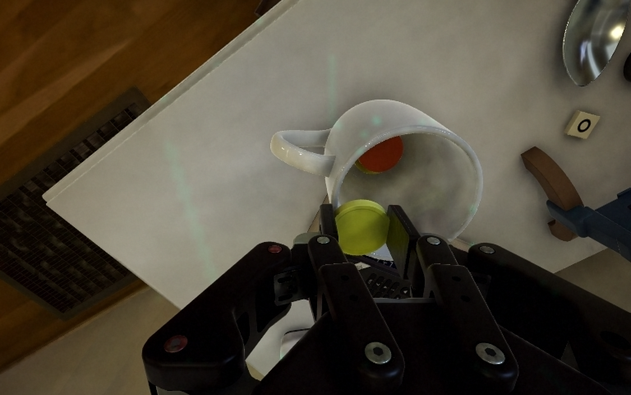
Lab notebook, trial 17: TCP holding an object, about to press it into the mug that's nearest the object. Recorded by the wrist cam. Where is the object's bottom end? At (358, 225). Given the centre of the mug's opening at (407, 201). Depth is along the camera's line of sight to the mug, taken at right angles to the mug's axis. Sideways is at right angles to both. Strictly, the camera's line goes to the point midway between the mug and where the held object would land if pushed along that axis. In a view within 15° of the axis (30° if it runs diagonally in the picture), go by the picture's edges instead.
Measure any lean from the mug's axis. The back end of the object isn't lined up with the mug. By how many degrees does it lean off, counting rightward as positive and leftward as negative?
-3°
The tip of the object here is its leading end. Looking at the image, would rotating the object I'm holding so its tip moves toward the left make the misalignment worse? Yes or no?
No
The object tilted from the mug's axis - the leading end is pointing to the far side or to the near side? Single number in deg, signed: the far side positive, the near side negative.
-2
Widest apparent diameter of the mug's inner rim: 146 px
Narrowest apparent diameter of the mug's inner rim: 117 px
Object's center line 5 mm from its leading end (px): (359, 230)
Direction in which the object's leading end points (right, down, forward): [-0.03, -0.51, 0.86]
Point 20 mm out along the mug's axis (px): (420, 221)
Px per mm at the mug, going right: 1.9
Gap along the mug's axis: 5.5 mm
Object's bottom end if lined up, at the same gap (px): (410, 206)
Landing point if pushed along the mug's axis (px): (356, 219)
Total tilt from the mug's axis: 3 degrees
